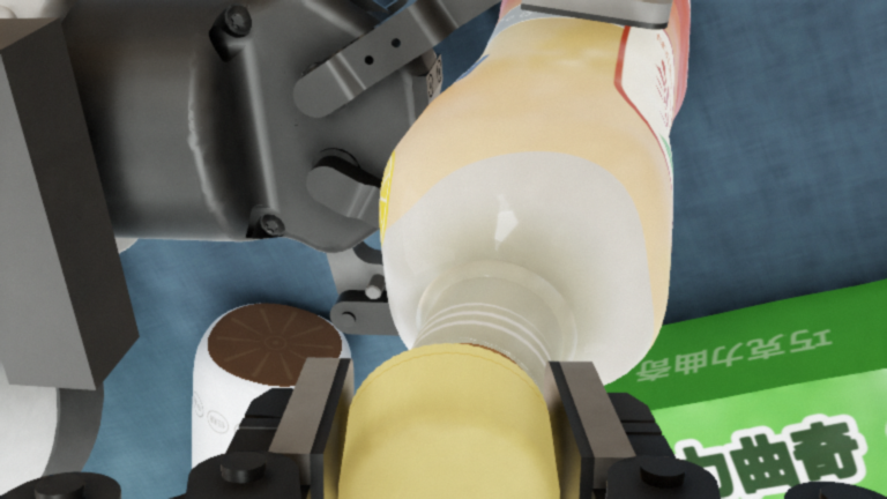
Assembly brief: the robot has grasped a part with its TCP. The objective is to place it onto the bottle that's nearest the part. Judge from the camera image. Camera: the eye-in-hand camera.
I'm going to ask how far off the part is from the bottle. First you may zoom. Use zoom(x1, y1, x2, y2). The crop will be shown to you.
zoom(230, 149, 580, 499)
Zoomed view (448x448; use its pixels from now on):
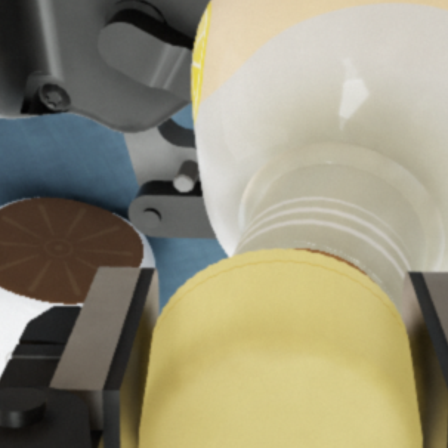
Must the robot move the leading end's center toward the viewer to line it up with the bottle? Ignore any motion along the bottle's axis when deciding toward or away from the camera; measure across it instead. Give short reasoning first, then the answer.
Leading end at (279, 359), bottle at (309, 320)
Gap along the axis ≈ 17.4 mm
Pushed straight on, it lands at (309, 274)
Its miss has a component of 43.5 px toward the viewer
Scale that way ≈ 6.02 px/mm
Offset = 43.5 / 6.02 = 7.2 mm
Answer: No
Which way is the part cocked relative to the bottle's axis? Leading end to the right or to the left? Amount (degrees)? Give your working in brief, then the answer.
Leading end at (279, 359)
10 mm back along its center line: (280, 412)
If it were straight, that would be at (259, 416)
The difference has a component of 17.9 px to the right
At about 9.01 px/mm, that's 17.9 / 9.01 = 2.0 mm
Its tail end leans asin(2.0 / 10) = 12° that way, so its leading end points to the left
Answer: Left, 12°
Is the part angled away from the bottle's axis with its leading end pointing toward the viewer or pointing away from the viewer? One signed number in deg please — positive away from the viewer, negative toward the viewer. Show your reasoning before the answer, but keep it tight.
Leading end at (279, 359)
10 mm back along its center line: (280, 412)
If it were straight, that would be at (259, 416)
The difference has a component of 9.0 px toward the viewer
At about 6.62 px/mm, that's 9.0 / 6.62 = 1.4 mm
Its tail end leans asin(1.4 / 10) = 8° that way, so its leading end points away from the viewer
Answer: 8
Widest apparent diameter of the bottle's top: 196 px
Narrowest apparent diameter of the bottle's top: 151 px
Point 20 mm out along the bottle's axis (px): (275, 422)
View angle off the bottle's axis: 40°
